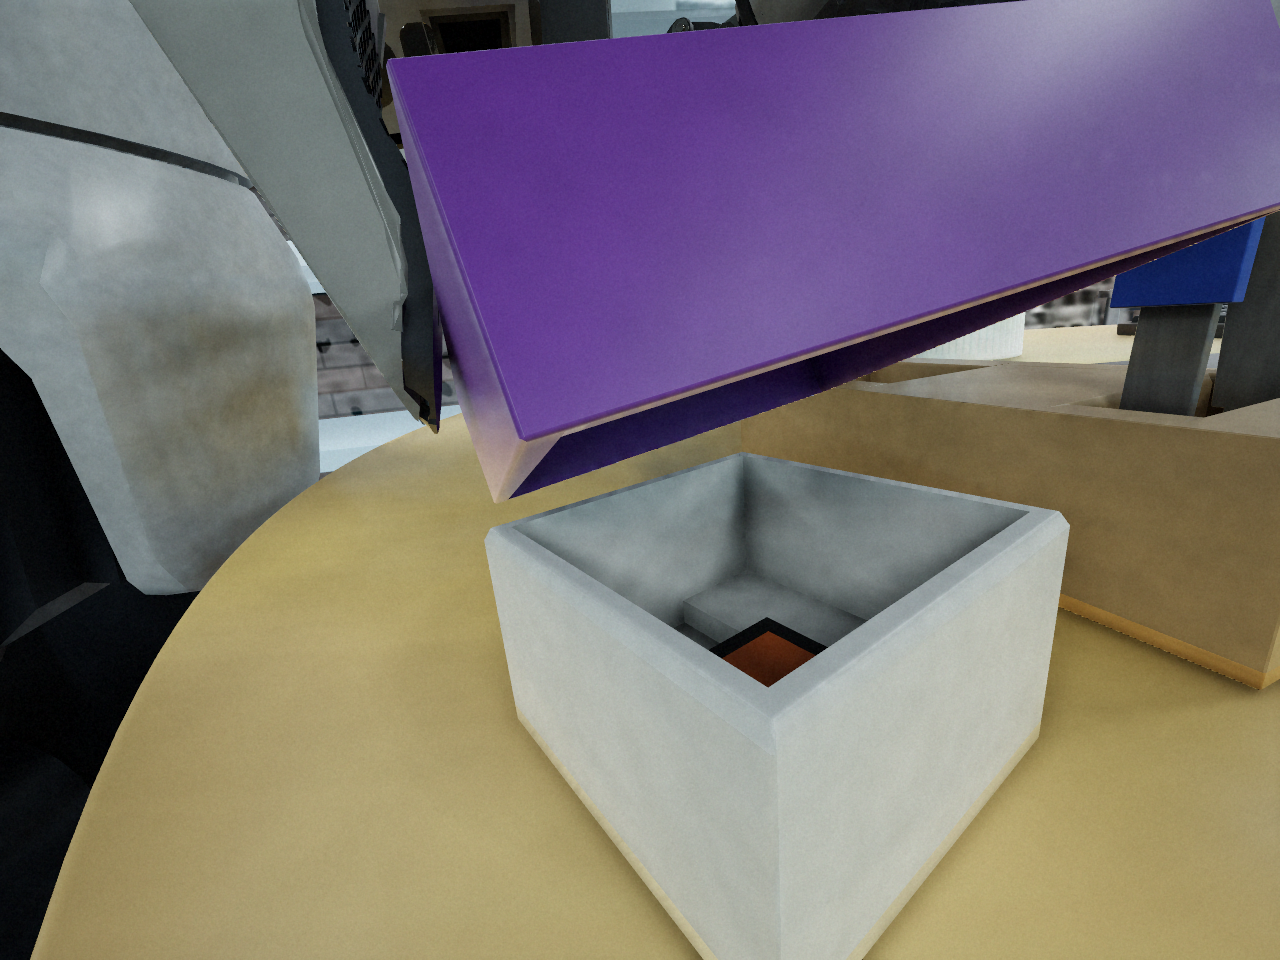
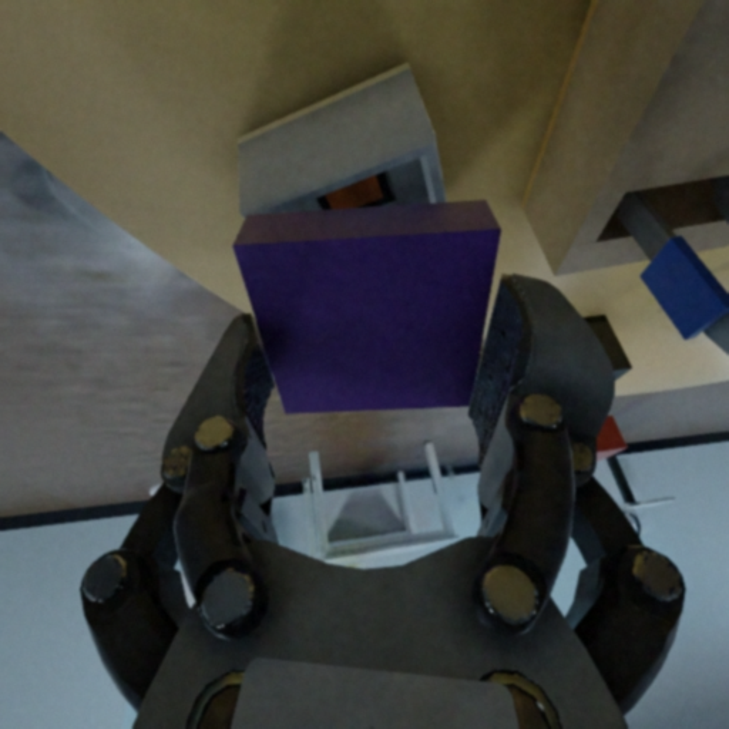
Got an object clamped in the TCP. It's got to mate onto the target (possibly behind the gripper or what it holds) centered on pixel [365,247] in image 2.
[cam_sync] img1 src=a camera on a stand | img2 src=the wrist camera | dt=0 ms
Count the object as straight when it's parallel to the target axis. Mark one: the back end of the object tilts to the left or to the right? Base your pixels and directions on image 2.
left
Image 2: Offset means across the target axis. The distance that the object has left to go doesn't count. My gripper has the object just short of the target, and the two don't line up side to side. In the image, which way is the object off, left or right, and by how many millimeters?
Left, 1.9 mm
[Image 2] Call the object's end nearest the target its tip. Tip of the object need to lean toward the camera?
Yes
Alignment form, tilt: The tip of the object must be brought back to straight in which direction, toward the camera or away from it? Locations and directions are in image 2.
The tip must be brought back 20° toward the camera.
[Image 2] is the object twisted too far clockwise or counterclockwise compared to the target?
clockwise
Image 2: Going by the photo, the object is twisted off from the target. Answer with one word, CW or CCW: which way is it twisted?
CW
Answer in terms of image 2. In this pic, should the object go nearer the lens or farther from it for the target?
Nearer
